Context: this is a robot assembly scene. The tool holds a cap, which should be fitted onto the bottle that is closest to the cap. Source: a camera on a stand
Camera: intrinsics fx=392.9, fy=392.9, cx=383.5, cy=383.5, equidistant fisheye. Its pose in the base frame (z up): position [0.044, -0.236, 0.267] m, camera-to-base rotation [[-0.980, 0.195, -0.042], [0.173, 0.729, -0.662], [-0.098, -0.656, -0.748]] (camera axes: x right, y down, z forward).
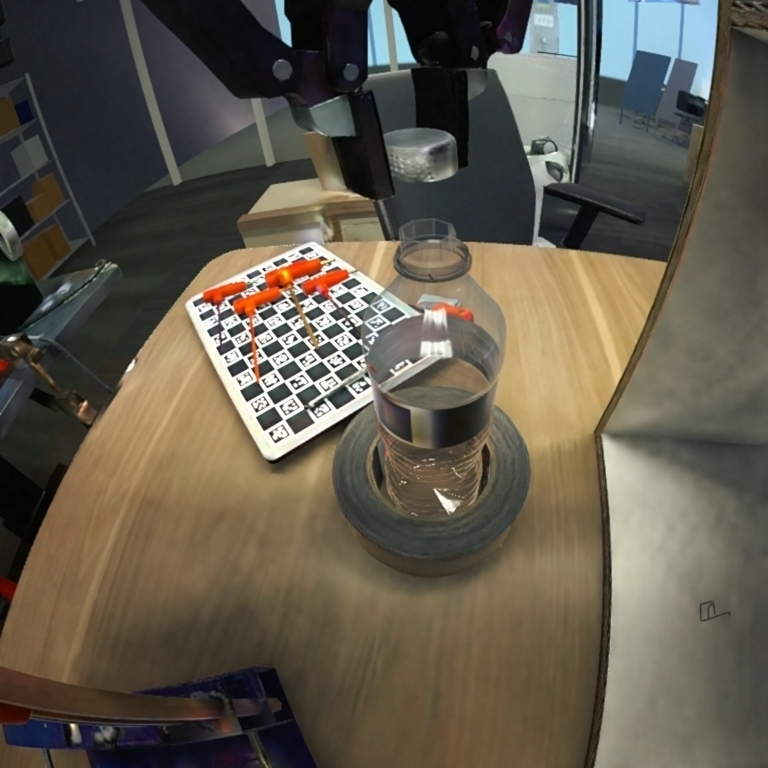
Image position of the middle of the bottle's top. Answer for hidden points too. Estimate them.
x=426, y=230

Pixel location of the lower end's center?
x=419, y=167

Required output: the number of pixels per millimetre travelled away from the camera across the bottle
1.2

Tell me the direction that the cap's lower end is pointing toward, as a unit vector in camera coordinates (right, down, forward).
[0.10, 0.60, 0.79]

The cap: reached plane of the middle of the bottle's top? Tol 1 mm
No

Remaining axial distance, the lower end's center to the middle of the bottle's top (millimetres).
23 mm

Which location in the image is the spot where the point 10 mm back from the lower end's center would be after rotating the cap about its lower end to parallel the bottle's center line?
x=417, y=140

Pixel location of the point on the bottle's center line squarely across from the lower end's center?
x=423, y=170

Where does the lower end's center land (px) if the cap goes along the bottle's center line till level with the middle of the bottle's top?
x=422, y=227

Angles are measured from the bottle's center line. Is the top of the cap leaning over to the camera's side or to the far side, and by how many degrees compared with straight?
To the camera's side, 4 degrees.

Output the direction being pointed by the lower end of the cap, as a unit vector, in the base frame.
[-0.02, -0.07, -1.00]

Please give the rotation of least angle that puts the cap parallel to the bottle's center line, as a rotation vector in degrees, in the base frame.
[4, -1, 0]

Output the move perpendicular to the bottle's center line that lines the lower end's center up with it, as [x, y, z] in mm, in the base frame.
[-0.7, 3.2, 0.0]

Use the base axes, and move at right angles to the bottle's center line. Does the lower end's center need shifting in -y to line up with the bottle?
No

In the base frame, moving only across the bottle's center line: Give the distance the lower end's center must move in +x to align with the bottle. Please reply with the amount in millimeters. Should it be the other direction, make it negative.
-1

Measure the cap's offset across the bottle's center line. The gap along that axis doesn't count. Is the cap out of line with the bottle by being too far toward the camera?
No

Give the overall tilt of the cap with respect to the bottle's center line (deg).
4°
